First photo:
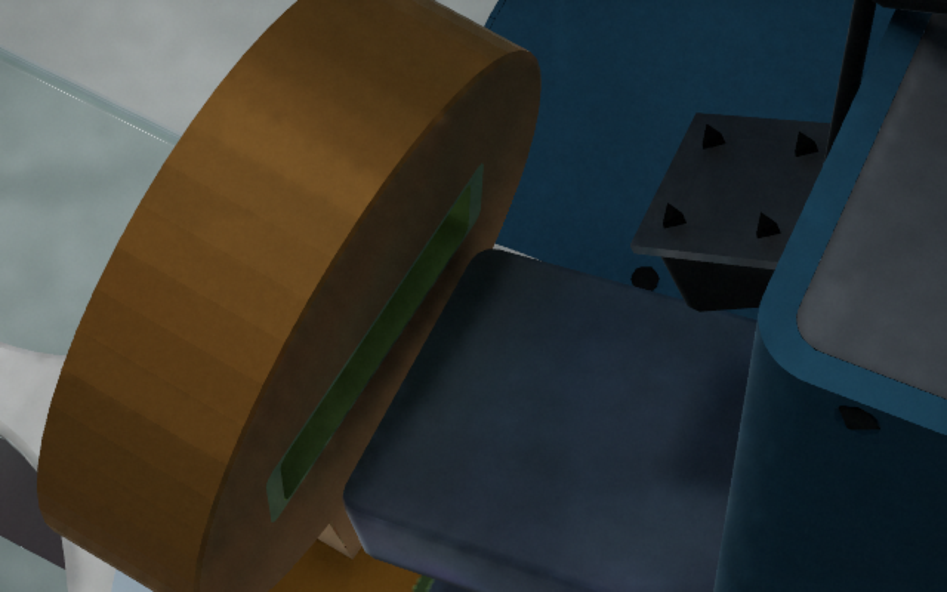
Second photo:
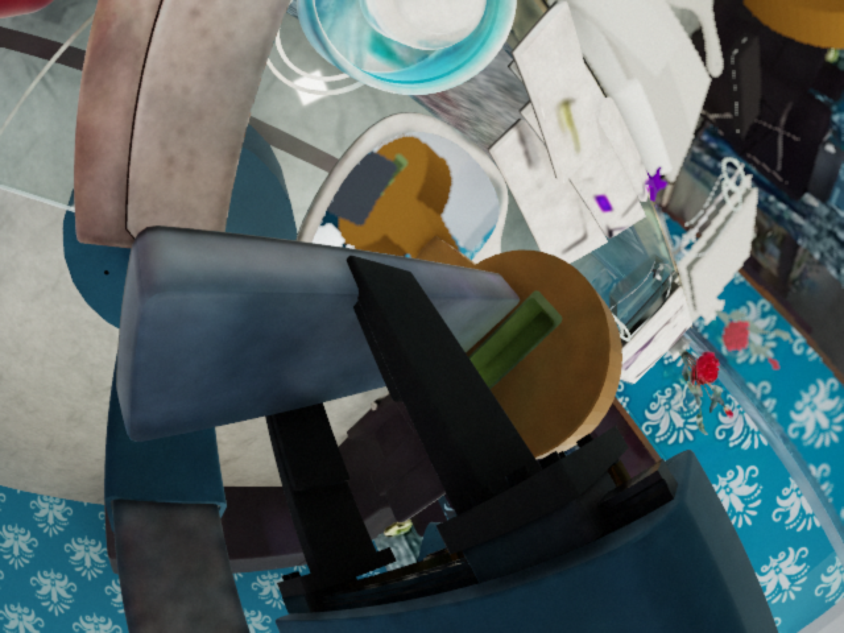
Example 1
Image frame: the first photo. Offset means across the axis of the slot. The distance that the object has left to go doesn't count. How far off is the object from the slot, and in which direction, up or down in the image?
5.3 mm down

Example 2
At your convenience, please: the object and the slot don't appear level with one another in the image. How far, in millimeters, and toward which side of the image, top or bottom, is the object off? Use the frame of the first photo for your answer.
Toward the bottom, 5.3 mm

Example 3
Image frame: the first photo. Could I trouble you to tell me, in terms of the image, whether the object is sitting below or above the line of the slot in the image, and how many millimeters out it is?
Below, 5.3 mm

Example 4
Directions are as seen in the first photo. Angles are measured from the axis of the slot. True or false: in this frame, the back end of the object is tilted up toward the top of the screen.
True

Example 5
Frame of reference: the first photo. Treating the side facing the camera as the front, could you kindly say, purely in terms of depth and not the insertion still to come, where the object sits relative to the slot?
Behind it

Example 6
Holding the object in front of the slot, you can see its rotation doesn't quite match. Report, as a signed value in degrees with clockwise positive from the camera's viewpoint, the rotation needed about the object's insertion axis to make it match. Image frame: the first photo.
-5 degrees

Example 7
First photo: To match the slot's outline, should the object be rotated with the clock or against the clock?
against

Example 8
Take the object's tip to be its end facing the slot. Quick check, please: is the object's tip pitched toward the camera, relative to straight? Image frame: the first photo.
No

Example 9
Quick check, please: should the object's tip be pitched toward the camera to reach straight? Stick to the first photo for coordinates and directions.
Yes
